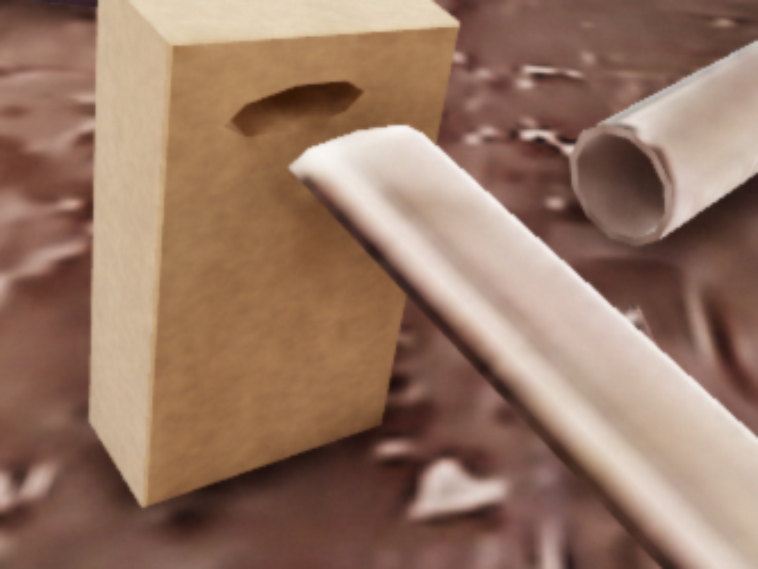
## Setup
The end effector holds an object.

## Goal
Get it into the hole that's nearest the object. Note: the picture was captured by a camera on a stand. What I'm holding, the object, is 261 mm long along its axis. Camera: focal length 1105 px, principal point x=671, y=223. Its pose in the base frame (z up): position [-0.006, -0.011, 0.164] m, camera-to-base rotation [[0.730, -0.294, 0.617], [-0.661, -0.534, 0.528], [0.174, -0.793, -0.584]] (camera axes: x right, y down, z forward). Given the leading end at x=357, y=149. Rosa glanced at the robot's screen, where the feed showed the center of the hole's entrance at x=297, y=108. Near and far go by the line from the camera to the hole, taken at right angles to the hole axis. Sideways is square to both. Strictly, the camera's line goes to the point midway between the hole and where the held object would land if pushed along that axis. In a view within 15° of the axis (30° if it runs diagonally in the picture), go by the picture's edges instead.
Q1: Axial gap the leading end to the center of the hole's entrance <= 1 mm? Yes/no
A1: no

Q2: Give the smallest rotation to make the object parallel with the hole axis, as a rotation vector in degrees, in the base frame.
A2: [1, 0, 1]

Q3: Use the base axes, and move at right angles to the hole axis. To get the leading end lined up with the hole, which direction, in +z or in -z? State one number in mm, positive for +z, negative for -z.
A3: -1
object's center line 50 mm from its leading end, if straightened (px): x=715, y=498
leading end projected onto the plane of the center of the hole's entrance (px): x=305, y=98
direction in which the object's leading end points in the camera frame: [-0.65, -0.53, 0.54]
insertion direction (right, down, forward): [-0.66, -0.53, 0.53]

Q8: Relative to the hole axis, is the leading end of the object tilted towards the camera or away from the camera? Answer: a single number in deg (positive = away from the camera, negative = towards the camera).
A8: 0.8
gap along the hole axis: 10 mm
